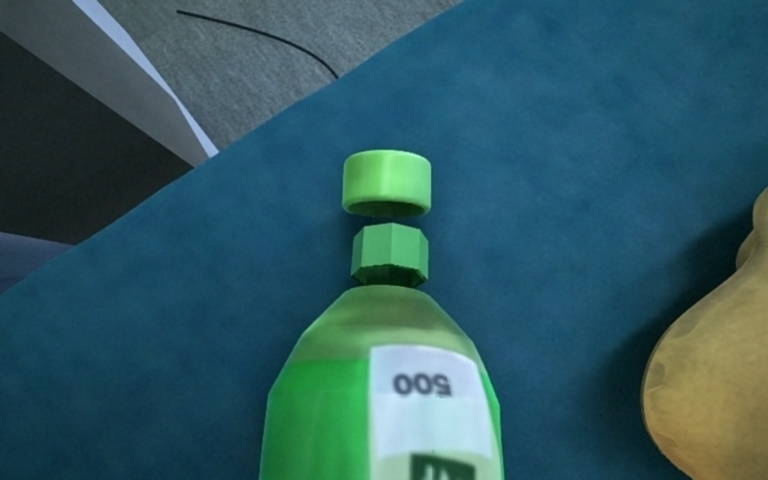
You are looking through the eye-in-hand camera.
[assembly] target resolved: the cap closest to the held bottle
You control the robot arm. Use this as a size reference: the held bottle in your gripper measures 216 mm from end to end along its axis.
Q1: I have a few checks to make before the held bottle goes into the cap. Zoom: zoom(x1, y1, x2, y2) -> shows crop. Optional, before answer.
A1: zoom(260, 160, 580, 480)
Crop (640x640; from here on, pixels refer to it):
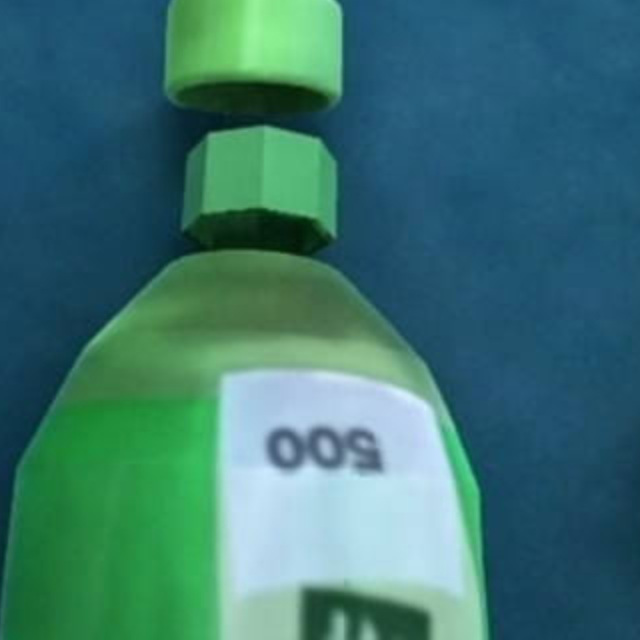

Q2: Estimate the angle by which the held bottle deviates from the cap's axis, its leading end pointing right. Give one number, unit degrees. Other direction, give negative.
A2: 1

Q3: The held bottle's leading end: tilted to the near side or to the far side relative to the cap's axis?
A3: Far side

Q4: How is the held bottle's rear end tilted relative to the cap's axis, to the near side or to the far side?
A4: Near side
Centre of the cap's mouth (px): [252, 98]
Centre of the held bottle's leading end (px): [262, 158]
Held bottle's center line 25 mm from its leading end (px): [255, 299]
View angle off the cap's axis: 78°
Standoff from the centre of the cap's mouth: 10.2 mm
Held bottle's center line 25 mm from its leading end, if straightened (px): [256, 304]
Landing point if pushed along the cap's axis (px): [264, 101]
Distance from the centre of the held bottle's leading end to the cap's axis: 2.5 mm
